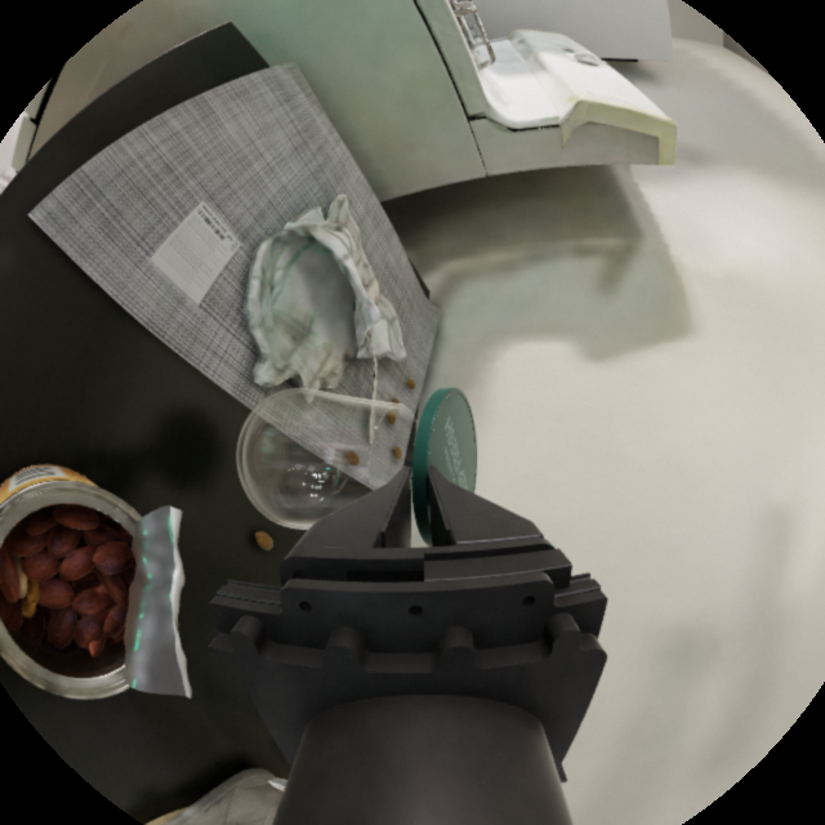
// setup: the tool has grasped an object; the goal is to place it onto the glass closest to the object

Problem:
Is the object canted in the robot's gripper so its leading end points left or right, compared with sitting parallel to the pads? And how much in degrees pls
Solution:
left, 67 degrees

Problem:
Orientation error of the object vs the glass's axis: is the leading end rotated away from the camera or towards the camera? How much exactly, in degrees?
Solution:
away, 1 degree

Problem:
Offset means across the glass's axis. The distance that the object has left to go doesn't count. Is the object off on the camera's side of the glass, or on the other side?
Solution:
the other side

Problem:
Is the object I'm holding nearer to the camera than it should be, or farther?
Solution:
It's farther than it should be.

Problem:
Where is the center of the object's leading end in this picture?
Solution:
[445, 468]

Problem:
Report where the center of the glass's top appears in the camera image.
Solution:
[401, 466]

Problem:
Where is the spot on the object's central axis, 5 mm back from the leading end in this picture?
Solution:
[454, 469]

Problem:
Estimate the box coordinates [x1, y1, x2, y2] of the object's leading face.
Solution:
[411, 387, 467, 548]

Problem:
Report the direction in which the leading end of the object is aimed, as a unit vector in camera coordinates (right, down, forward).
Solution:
[-0.91, 0.01, 0.42]

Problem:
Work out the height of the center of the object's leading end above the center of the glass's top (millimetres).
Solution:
24.0 mm

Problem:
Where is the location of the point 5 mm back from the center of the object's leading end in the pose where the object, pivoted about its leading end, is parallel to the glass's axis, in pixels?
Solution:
[454, 468]

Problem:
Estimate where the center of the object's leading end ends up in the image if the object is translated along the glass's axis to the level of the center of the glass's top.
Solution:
[405, 466]
